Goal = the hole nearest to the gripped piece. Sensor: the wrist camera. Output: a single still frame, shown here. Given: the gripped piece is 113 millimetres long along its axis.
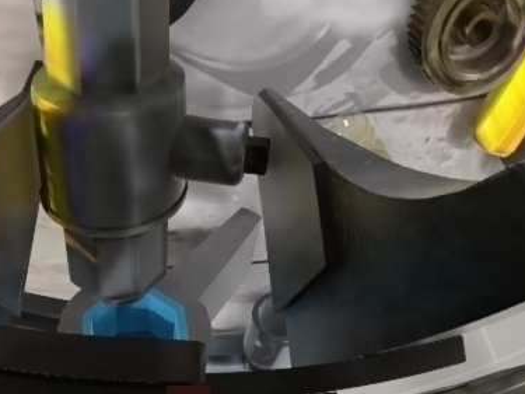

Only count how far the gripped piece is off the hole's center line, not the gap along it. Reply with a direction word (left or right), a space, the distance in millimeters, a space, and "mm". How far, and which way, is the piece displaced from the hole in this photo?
left 5.0 mm
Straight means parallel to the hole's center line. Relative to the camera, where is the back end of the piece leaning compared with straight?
Away from the camera
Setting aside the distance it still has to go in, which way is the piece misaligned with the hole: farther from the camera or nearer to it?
Farther
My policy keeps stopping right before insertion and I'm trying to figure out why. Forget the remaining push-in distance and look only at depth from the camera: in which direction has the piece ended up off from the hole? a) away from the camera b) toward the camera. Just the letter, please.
a
